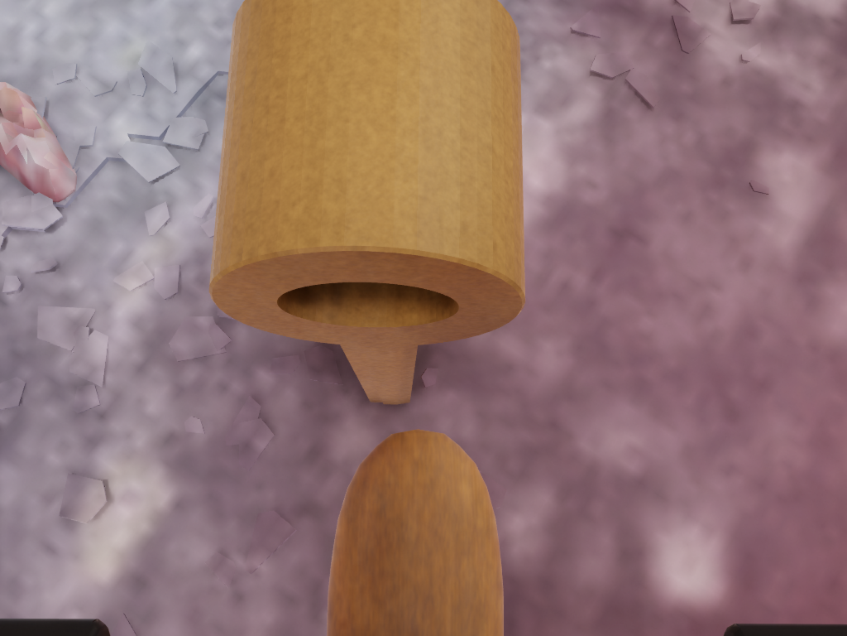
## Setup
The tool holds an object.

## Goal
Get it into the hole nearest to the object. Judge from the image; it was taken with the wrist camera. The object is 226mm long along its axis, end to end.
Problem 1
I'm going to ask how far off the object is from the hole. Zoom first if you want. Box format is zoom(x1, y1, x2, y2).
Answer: zoom(160, 136, 660, 636)
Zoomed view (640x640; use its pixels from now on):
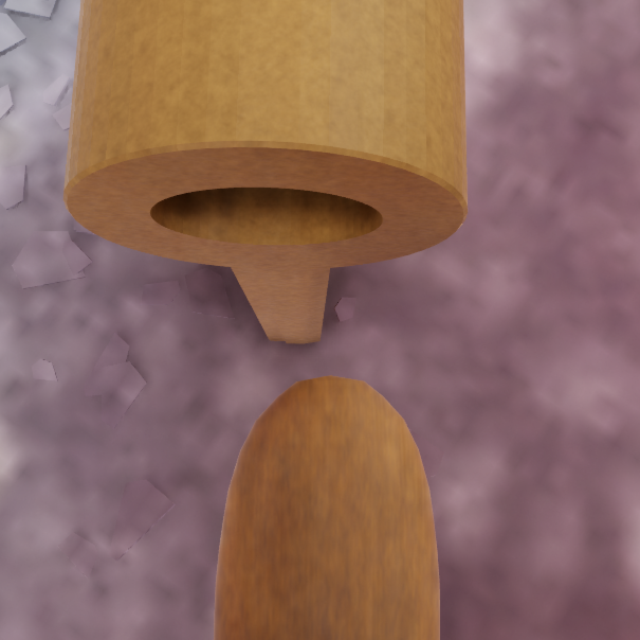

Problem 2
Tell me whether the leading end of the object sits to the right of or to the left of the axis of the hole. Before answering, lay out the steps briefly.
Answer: Leading end at (331, 375), hole at (267, 218)
Gap along the axis ≈ 20.5 mm
Pushed straight in, it lands at (333, 228)
Its miss has a component of 66.8 px right
Scale that way ≈ 7.31 px/mm
Offset = 66.8 / 7.31 = 9.1 mm
Answer: right

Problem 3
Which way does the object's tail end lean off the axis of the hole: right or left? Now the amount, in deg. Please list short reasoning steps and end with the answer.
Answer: Leading end at (331, 375)
20 mm back along its center line: (329, 529)
If it were straight, that would be at (328, 530)
The difference has a component of 1.4 px right
At about 7.73 px/mm, that's 1.4 / 7.73 = 0.2 mm
Its tail end leans asin(0.2 / 20) = 1° that way, so its leading end points left
Answer: right, 1°

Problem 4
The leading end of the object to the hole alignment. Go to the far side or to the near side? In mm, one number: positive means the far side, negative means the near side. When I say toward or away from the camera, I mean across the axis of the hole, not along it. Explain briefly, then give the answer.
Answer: Leading end at (331, 375), hole at (267, 218)
Gap along the axis ≈ 20.5 mm
Pushed straight in, it lands at (333, 228)
Its miss has a component of 7.9 px to the far side
Scale that way ≈ 2.18 px/mm
Offset = 7.9 / 2.18 = 3.6 mm
Answer: -3.6

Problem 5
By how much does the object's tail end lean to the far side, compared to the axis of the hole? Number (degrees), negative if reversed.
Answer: 9

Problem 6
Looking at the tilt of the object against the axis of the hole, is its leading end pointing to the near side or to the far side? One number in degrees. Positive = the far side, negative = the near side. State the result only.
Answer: -9

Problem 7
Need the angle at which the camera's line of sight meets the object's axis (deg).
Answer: 89°

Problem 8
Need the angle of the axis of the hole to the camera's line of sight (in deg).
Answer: 72°

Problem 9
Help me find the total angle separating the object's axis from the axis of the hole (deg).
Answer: 9°
